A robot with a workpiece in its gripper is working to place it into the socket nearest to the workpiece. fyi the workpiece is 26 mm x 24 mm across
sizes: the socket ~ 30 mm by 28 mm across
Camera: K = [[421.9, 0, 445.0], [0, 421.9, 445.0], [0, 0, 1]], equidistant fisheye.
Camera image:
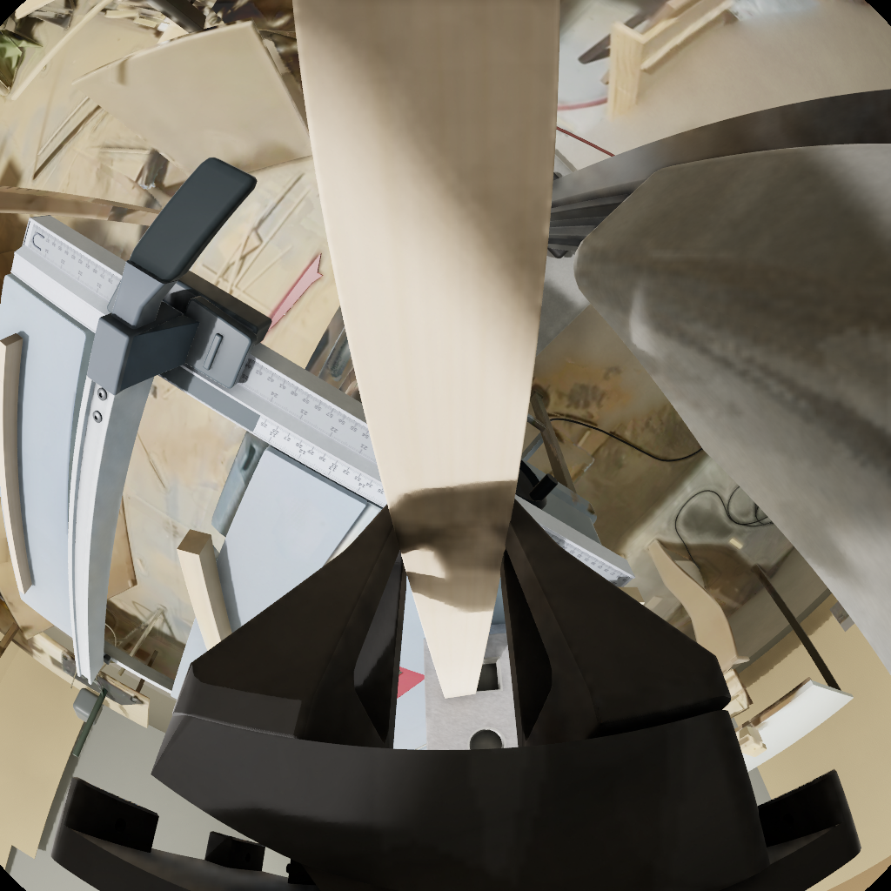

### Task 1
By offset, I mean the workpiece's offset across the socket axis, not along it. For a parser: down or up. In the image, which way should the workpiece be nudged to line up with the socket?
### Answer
up
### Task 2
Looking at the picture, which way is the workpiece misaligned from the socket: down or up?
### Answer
Down
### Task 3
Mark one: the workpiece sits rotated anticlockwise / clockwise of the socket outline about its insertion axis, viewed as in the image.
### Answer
anticlockwise
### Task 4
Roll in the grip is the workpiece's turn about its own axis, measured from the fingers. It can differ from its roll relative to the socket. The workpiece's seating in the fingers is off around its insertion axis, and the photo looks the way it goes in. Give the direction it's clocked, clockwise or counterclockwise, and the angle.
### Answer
counterclockwise, 8°
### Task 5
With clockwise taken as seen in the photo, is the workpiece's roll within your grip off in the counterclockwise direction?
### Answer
Yes
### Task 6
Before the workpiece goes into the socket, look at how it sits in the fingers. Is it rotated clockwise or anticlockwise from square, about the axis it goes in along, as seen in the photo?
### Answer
It's rotated anticlockwise from square.
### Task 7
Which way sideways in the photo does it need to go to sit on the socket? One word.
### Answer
right
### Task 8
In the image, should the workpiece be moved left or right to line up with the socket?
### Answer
Right
